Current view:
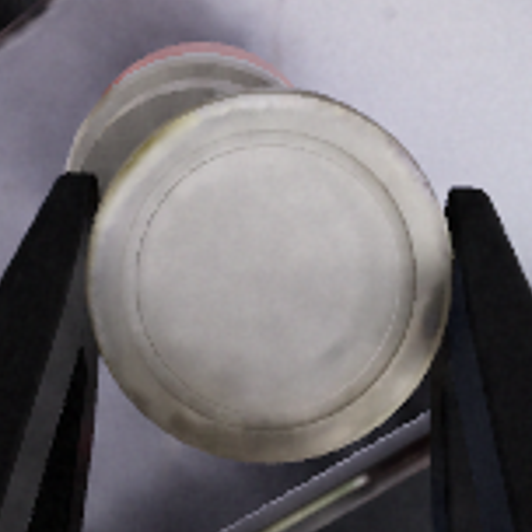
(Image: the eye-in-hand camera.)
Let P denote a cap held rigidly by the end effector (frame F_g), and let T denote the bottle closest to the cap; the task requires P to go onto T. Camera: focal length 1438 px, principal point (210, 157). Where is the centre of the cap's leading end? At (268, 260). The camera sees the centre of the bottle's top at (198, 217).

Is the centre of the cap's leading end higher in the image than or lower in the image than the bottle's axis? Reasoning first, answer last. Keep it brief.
Leading end at (268, 260), bottle at (198, 217)
Gap along the axis ≈ 3.9 mm
Pushed straight on, it lands at (267, 250)
Its miss has a component of 33.0 px down in the image
Scale that way ≈ 10.28 px/mm
Offset = 33.0 / 10.28 = 3.2 mm
Answer: lower
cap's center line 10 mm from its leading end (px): (266, 280)
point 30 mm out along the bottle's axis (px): (191, 306)
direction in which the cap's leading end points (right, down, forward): [0.06, -0.10, 0.99]
